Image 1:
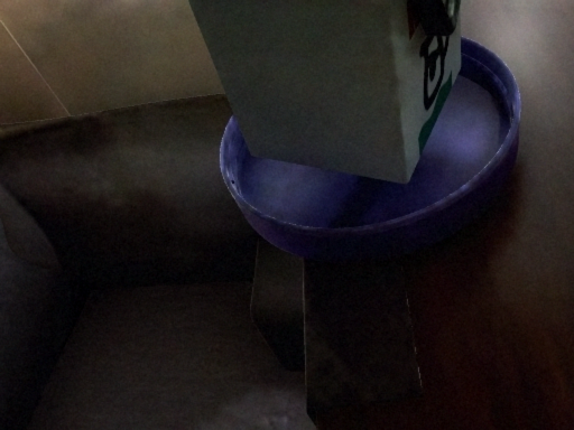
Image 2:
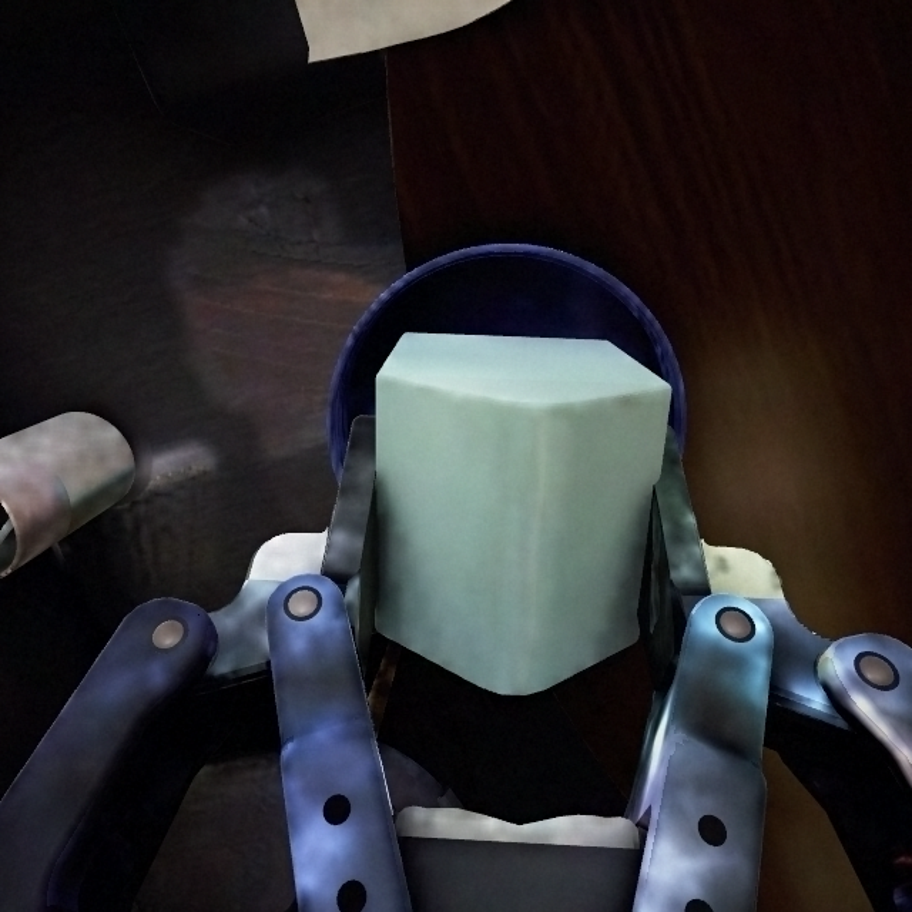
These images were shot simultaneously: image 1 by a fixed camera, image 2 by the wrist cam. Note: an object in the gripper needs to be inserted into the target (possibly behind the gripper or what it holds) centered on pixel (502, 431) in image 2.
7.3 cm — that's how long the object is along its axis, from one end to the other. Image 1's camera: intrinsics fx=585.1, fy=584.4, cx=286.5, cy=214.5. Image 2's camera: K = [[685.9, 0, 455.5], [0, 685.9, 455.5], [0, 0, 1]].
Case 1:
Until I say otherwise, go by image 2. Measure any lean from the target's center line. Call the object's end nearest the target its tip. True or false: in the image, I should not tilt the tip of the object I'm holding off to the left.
True
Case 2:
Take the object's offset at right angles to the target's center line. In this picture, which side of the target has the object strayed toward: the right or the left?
It has strayed toward the left.
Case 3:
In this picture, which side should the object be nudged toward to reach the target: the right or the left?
It should be nudged toward the right.
